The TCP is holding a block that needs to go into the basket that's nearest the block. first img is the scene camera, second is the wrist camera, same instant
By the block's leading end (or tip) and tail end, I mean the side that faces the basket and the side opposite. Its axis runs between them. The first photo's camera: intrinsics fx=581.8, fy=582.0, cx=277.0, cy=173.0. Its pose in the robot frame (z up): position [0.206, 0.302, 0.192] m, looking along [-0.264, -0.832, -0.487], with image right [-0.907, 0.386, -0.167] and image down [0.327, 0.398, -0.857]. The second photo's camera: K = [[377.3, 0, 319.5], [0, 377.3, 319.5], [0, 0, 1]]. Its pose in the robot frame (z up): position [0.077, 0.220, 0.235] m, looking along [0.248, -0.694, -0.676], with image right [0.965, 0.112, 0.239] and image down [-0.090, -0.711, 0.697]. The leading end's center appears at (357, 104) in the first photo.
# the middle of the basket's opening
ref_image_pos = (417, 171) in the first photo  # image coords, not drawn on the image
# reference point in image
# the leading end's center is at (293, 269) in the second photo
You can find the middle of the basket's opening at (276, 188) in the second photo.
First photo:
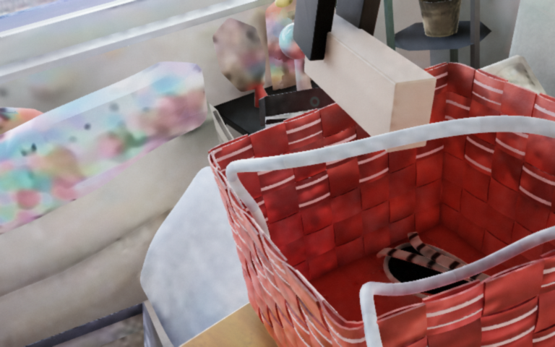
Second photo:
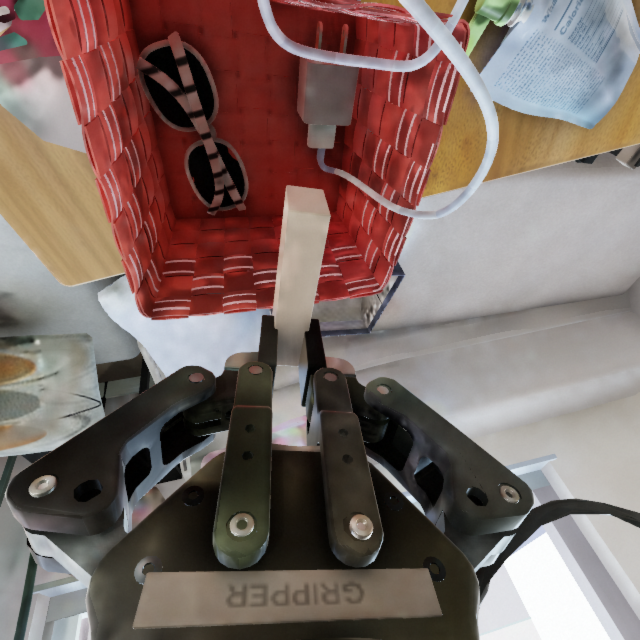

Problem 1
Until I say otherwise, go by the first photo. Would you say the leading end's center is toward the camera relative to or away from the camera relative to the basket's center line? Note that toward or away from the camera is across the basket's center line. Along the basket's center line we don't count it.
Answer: away

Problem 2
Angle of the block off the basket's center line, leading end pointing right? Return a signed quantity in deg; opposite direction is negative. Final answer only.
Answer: -10

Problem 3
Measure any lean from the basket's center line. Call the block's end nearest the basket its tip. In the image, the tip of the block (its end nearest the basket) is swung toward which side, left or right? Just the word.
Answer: left

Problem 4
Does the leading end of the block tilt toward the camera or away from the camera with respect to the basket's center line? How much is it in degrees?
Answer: 1° away

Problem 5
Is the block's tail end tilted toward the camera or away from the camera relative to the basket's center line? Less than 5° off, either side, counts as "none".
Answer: none

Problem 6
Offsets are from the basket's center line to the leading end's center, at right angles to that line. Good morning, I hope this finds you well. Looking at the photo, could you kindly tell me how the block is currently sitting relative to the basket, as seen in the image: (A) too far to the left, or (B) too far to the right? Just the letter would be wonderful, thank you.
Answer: A

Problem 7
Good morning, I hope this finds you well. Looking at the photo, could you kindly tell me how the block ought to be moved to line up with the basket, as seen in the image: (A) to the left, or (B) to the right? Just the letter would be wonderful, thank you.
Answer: B
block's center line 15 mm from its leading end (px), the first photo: (360, 67)
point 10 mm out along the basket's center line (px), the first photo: (415, 147)
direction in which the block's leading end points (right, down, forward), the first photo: [-0.01, 0.85, 0.52]
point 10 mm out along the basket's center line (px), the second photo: (280, 199)
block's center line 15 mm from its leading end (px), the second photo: (295, 287)
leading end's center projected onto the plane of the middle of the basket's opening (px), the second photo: (286, 245)
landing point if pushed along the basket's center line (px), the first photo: (362, 147)

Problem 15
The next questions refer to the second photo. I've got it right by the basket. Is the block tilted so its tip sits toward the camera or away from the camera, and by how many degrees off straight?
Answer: Tip away from the camera, 8°

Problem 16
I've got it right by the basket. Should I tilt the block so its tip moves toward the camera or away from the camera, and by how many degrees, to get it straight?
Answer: Tip toward the camera, 8°
